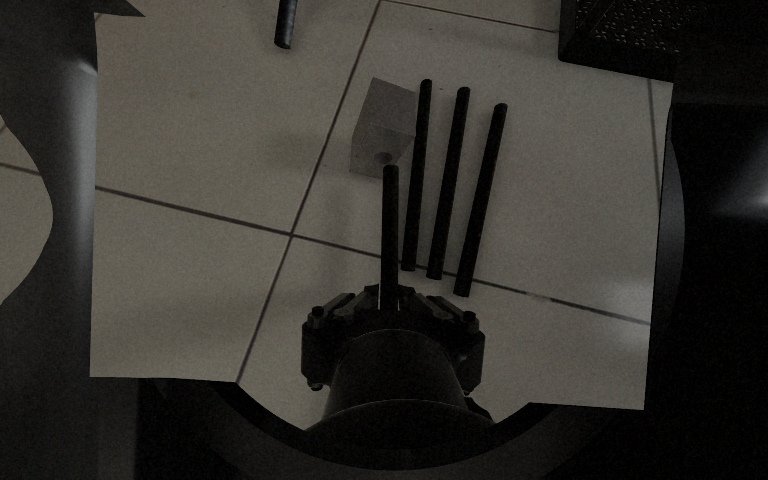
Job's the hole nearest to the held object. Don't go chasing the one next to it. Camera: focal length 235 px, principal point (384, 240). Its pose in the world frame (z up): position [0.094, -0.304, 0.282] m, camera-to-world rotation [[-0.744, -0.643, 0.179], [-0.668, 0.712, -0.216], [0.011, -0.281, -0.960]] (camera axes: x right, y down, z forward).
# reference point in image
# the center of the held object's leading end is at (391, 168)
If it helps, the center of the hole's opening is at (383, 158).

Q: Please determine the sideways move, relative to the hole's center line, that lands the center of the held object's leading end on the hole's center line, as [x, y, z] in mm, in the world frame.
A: [7.1, 6.0, -0.3]

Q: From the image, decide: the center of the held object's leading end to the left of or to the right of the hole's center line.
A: right

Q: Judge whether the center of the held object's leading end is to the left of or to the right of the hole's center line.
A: right

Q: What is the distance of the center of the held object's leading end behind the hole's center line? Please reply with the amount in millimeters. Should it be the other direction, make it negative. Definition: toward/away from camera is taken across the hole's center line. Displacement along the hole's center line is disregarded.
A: -0.3
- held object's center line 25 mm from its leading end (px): (390, 188)
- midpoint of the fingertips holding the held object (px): (388, 286)
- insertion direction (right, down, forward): [0.03, -0.96, 0.28]
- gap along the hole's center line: 14.1 mm
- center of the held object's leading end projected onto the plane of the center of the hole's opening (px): (391, 158)
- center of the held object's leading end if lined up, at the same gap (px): (382, 168)
